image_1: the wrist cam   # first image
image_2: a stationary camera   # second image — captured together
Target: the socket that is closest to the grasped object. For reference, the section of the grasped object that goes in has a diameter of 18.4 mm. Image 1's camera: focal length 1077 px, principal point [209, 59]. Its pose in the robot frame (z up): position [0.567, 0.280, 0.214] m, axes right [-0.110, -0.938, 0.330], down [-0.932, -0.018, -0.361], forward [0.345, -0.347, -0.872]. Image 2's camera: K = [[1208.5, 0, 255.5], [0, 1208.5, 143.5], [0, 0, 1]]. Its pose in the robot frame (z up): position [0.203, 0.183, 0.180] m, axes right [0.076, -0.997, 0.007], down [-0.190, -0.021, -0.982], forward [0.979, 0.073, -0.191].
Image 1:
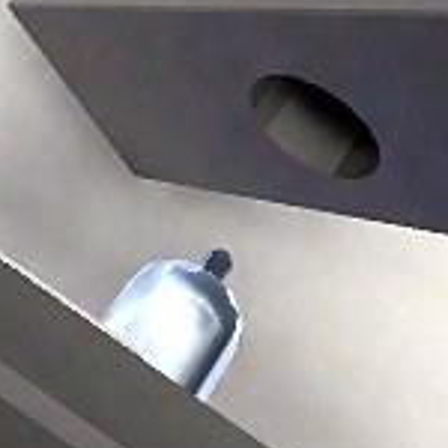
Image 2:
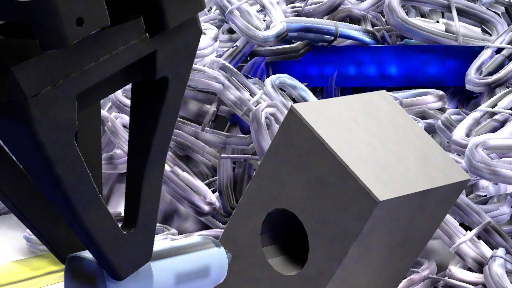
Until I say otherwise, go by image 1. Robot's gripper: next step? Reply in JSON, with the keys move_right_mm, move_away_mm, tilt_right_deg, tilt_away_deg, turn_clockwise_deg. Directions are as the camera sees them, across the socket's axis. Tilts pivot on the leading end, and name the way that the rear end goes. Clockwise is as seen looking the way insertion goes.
{"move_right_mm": 0.5, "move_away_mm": -0.1, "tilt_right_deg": -1, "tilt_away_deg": 1, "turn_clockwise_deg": 0}
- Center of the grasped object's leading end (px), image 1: [224, 252]
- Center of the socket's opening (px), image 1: [312, 128]
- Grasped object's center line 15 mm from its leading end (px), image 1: [170, 334]
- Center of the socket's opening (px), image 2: [284, 241]
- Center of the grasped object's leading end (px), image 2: [229, 256]
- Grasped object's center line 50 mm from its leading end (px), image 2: [112, 285]
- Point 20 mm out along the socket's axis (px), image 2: [243, 252]
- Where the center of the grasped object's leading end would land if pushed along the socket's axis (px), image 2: [283, 241]
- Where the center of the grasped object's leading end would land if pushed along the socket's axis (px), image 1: [310, 126]
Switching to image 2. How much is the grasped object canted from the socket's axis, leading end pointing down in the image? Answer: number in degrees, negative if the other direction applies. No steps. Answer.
0
